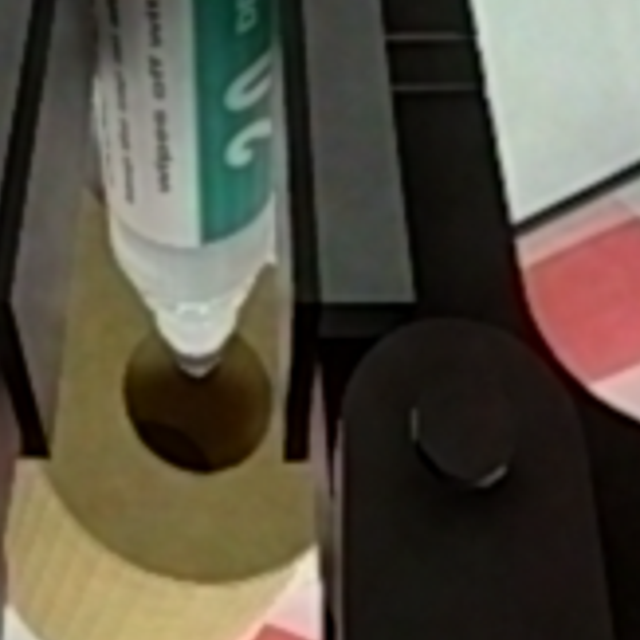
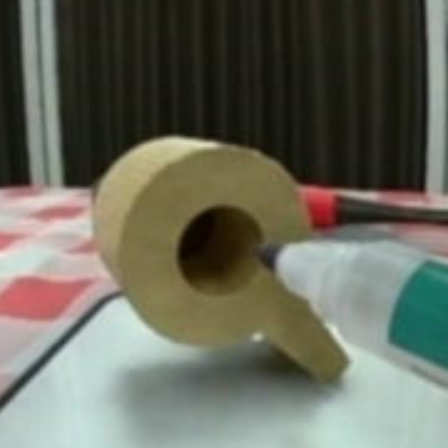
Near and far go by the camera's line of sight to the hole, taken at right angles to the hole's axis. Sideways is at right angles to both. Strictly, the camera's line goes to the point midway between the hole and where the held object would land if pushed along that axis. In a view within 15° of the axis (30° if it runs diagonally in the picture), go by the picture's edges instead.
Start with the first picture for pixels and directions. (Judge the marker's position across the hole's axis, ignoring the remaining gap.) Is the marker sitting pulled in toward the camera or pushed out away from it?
Pulled in toward the camera, 3.4 mm.

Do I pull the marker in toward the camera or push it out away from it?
Push it out away from the camera, 3.4 mm.

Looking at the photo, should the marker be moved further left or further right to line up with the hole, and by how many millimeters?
Further right, 1.2 mm

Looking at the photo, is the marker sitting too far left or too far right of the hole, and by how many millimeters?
Too far left, 1.2 mm

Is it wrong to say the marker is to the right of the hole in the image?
Yes

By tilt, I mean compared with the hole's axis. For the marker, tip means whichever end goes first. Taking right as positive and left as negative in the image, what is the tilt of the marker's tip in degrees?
14°

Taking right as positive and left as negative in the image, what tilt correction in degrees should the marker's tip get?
-14°

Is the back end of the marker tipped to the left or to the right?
left
